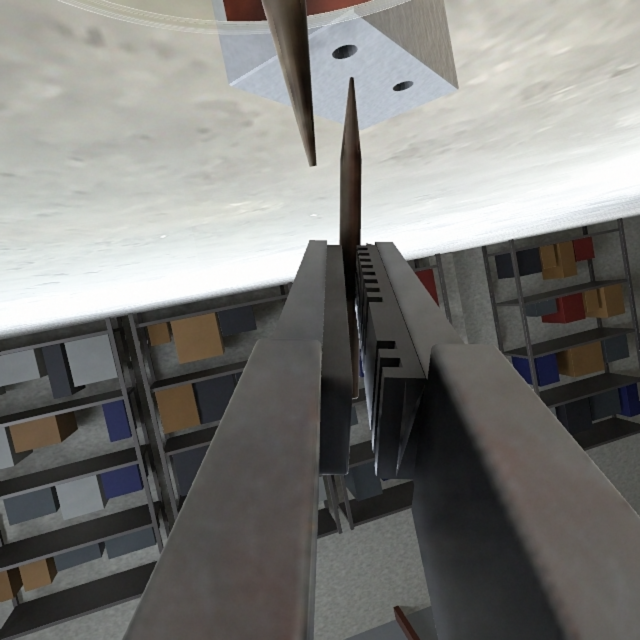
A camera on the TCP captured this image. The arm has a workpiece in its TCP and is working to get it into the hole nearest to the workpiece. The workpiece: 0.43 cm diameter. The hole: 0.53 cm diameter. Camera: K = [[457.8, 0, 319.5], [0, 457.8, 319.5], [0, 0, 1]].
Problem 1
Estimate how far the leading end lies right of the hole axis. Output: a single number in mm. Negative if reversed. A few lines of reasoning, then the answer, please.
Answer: Leading end at [351, 77], hole at [344, 52]
Gap along the axis ≈ 6.8 mm
Pushed straight in, it lands at [345, 43]
Its miss has a component of 1.9 px right
Scale that way ≈ 5.0 px/mm
Offset = 1.9 / 5.0 = 0.4 mm
Final answer: 0.4

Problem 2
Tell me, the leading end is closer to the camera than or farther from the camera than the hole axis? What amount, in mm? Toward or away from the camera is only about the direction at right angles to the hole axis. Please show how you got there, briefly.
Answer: Leading end at [351, 77], hole at [344, 52]
Gap along the axis ≈ 6.8 mm
Pushed straight in, it lands at [345, 43]
Its miss has a component of 8.2 px closer to the camera
Scale that way ≈ 2.43 px/mm
Offset = 8.2 / 2.43 = 3.4 mm
Final answer: Closer, 3.4 mm

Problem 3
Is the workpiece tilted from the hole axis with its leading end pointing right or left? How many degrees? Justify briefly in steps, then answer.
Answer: Leading end at [351, 77]
30 mm back along its center line: [350, 229]
If it were straight, that would be at [379, 226]
The difference has a component of 29.3 px left
At about 4.91 px/mm, that's 29.3 / 4.91 = 6.0 mm
Its tail end leans asin(6.0 / 30) = 12° that way, so its leading end points right
Final answer: Right, 12°

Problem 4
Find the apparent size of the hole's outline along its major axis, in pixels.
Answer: 26 px

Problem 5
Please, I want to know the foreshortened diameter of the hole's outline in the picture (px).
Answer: 12 px

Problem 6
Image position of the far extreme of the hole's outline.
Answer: [345, 58]

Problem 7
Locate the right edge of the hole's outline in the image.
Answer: [357, 48]

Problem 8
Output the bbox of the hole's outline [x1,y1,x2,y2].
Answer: [332, 44, 357, 59]

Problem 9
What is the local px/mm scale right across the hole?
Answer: 4.9

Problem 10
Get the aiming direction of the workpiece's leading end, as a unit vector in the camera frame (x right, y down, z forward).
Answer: [0.01, -1.00, -0.07]

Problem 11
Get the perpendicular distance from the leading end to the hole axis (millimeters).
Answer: 3.4 mm
